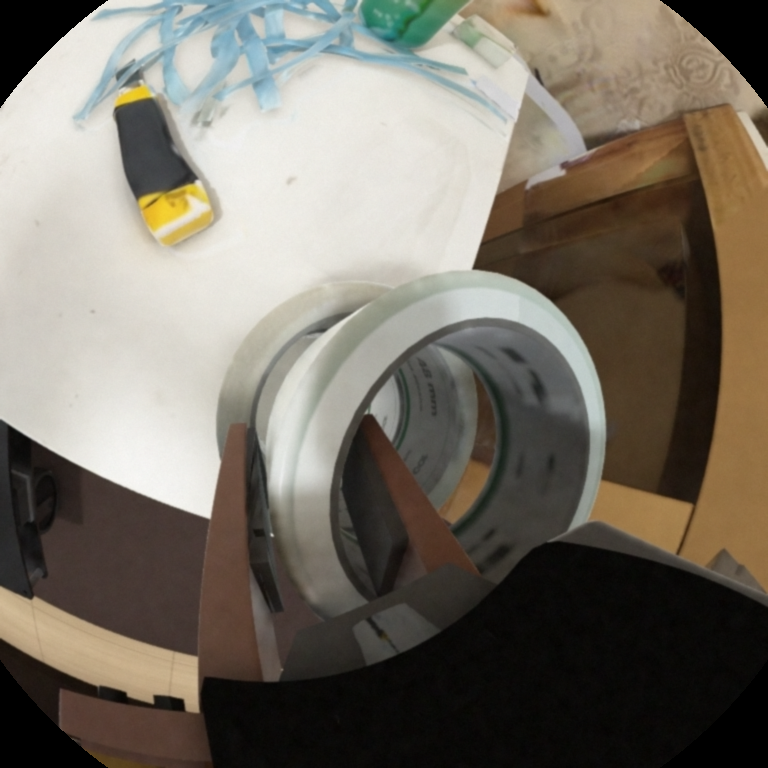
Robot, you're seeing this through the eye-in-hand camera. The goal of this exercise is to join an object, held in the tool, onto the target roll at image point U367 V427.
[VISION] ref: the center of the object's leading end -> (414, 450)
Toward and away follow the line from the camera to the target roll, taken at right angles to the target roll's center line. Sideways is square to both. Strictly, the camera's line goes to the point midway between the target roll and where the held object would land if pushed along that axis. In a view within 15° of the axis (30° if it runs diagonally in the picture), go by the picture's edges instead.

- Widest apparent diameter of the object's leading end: 274 px
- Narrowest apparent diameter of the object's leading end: 246 px
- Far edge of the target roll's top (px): (465, 473)
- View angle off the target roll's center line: 25 deg
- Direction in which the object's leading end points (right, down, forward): [-0.36, -0.03, 0.93]
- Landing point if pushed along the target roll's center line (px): (402, 444)
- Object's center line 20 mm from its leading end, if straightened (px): (446, 464)
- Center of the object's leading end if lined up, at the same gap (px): (377, 432)
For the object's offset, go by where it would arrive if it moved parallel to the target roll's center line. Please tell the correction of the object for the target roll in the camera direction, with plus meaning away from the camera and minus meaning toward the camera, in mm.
-16.6 mm
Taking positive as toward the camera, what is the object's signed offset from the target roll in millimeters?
-16.6 mm
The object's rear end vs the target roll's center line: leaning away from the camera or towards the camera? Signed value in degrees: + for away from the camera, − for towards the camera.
-5
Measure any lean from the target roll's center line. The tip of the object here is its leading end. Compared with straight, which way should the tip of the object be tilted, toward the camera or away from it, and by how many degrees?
Toward the camera, 5°
